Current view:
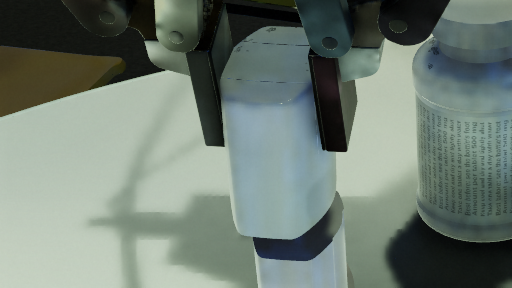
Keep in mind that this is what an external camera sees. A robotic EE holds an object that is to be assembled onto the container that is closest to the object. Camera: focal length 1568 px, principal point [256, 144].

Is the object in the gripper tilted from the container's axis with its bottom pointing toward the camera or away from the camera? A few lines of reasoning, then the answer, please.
If it were straight, the object would be seen about 59° from end-on
It's seen about 57° from end-on
Its tail end leans 59 - 57 = 2° toward the camera, so its bottom points away from the camera
=> Away

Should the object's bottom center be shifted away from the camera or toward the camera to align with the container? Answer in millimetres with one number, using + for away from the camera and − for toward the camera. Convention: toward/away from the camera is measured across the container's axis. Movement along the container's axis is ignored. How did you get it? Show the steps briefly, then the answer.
Bottom at [284, 195], container at [298, 221]
Gap along the axis ≈ 6.7 mm
Pushed straight on, it lands at [286, 214]
Its miss has a component of 8.3 px away from the camera
Scale that way ≈ 1.78 px/mm
Offset = 8.3 / 1.78 = 4.7 mm
=> -4.7

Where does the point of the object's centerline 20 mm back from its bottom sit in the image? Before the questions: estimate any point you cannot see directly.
[280, 136]

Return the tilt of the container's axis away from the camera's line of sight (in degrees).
58

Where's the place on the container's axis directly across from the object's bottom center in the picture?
[297, 202]
